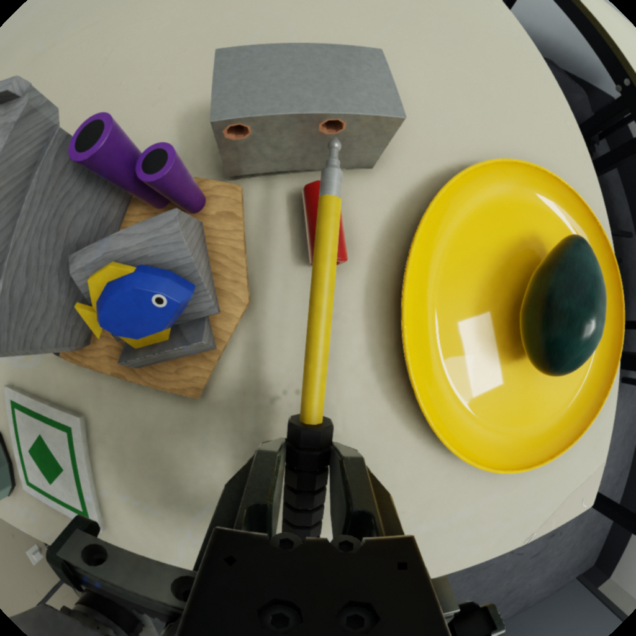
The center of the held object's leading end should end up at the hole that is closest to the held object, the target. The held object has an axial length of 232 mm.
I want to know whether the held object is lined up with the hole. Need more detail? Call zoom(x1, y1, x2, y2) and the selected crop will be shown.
zoom(290, 90, 400, 200)
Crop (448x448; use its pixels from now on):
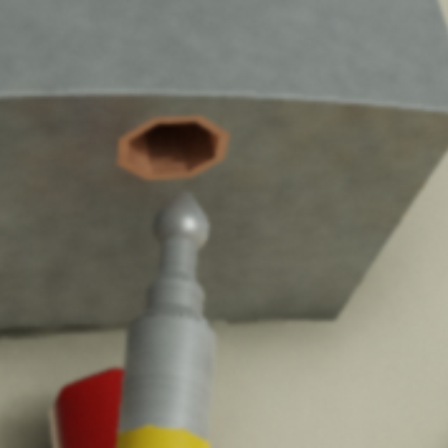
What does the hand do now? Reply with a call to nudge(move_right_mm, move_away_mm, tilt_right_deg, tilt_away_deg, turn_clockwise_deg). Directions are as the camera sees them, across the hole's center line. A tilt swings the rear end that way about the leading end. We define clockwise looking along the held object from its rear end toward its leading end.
nudge(-0.2, 2.5, 12, 1, 0)
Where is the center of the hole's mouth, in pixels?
(172, 148)
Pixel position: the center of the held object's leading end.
(183, 194)
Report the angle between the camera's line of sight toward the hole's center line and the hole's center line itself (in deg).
54 degrees
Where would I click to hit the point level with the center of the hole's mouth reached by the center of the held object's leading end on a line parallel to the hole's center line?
(172, 135)
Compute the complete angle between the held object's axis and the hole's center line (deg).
12 degrees
